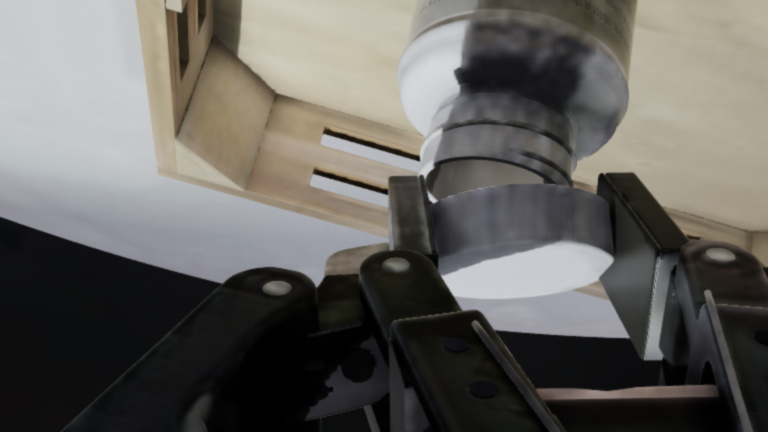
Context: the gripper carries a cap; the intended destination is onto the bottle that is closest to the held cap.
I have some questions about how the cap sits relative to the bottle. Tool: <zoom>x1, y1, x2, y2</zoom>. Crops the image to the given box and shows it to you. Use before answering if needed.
<zoom>350, 0, 720, 370</zoom>
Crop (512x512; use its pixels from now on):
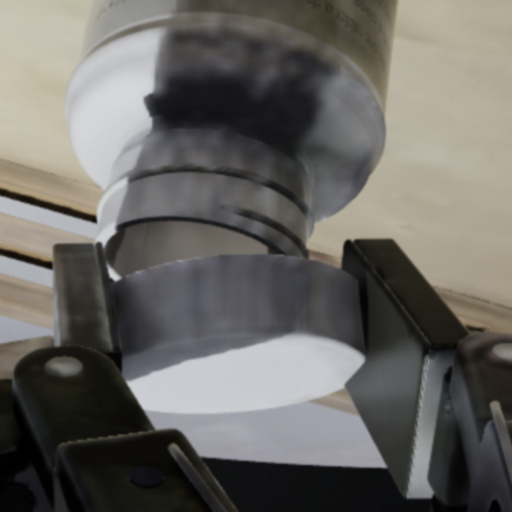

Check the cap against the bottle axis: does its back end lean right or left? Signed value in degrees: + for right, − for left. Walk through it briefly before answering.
Leading end at (222, 305)
10 mm back along its center line: (227, 370)
If it were straight, that would be at (211, 367)
The difference has a component of 16.1 px right
At about 6.99 px/mm, that's 16.1 / 6.99 = 2.3 mm
Its back end leans asin(2.3 / 10) = 13° that way, so its leading end points left
So: +13

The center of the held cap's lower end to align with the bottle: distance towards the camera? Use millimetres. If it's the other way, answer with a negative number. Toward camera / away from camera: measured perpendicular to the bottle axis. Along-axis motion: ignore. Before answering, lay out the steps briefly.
Leading end at (222, 305), bottle at (195, 268)
Gap along the axis ≈ 14.1 mm
Pushed straight on, it lands at (235, 222)
Its miss has a component of 51.3 px closer to the camera
Scale that way ≈ 2.91 px/mm
Offset = 51.3 / 2.91 = 17.6 mm
So: -17.6

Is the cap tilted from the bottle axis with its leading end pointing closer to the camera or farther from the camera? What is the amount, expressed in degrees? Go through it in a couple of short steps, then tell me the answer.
If it were straight, the cap would be seen about 65° from end-on
It's seen about 70° from end-on
Its back end leans 70 - 65 = 5° farther from the camera, so its leading end points closer to the camera
So: 5° closer

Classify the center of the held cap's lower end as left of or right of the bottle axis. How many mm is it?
5.0 mm right

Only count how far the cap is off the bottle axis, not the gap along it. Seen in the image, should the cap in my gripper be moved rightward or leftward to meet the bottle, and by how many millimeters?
Leftward, 5.0 mm

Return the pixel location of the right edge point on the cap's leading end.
(359, 298)

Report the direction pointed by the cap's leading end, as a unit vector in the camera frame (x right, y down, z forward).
[-0.03, -0.94, 0.35]

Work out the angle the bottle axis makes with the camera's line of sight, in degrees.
64
